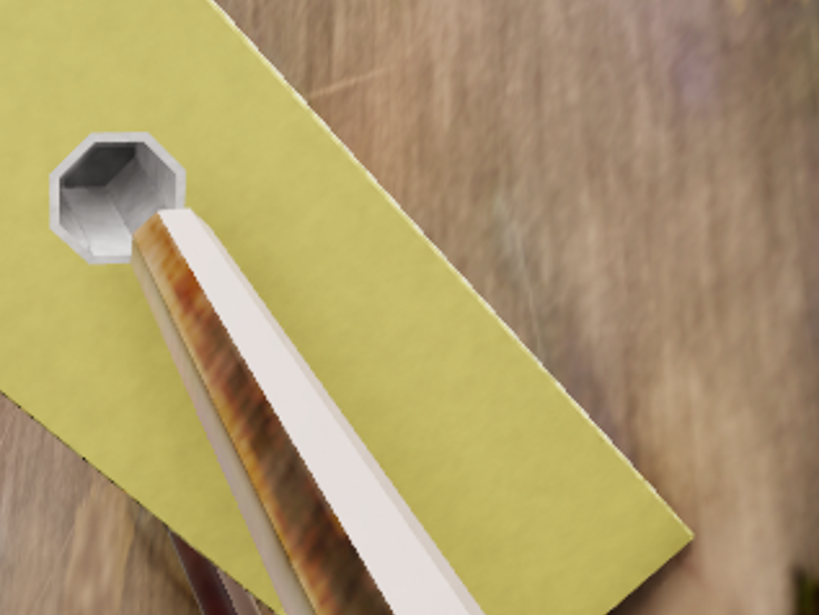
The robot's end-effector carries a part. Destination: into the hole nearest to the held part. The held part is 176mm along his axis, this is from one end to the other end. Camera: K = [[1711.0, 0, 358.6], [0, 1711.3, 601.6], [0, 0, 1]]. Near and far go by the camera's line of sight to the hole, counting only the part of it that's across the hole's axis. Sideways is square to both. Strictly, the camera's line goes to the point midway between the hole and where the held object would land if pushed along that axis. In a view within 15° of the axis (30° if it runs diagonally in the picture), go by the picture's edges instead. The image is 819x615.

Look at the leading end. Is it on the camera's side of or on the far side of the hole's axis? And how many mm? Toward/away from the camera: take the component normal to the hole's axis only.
2.9 mm to the camera's side
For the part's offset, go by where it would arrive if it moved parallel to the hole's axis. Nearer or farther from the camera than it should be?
nearer
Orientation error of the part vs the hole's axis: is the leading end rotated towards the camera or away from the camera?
towards
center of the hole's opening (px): (118, 199)
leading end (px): (169, 244)
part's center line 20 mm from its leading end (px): (273, 427)
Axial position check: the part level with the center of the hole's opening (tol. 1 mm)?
no
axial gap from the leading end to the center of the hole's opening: 17.2 mm
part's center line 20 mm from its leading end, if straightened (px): (245, 374)
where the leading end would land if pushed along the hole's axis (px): (119, 157)
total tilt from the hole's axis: 13 degrees
